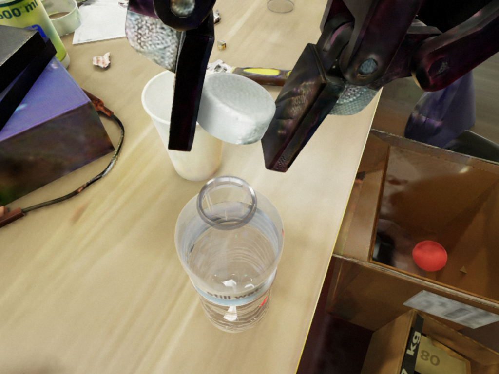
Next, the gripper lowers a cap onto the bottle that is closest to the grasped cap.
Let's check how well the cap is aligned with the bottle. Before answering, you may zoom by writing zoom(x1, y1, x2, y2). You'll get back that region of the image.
zoom(80, 40, 300, 260)
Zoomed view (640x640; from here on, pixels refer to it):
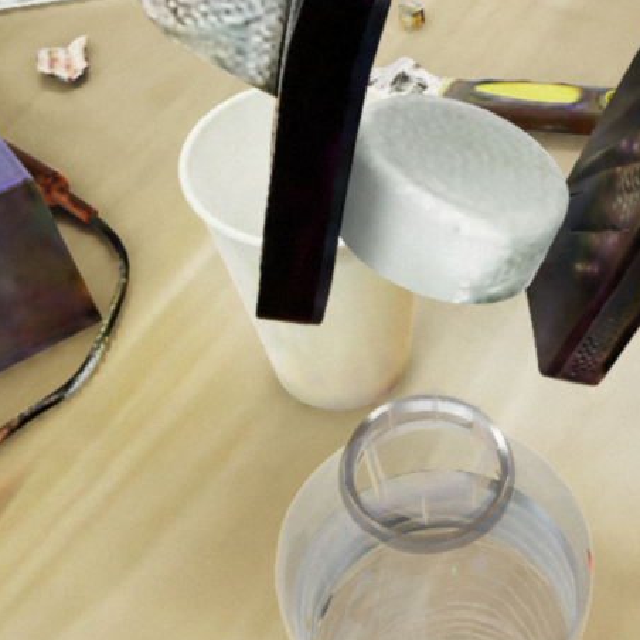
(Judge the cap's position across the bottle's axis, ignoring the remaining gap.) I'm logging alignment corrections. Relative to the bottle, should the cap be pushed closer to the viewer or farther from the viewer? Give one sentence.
It should be pushed closer to the viewer.
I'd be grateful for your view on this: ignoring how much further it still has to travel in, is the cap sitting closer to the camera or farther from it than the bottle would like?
farther
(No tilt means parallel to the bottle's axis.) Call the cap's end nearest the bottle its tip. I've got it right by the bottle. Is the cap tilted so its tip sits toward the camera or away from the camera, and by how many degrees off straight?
Tip toward the camera, 9°
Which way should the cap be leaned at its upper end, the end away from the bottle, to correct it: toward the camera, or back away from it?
Toward the camera
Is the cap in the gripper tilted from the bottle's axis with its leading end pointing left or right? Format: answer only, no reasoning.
left
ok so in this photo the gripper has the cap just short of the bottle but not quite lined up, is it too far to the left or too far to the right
too far to the right
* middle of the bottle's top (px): (429, 441)
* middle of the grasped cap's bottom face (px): (436, 230)
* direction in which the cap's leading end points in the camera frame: [-0.32, 0.66, 0.68]
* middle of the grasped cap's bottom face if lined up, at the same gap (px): (417, 238)
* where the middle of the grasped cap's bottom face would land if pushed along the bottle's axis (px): (444, 435)
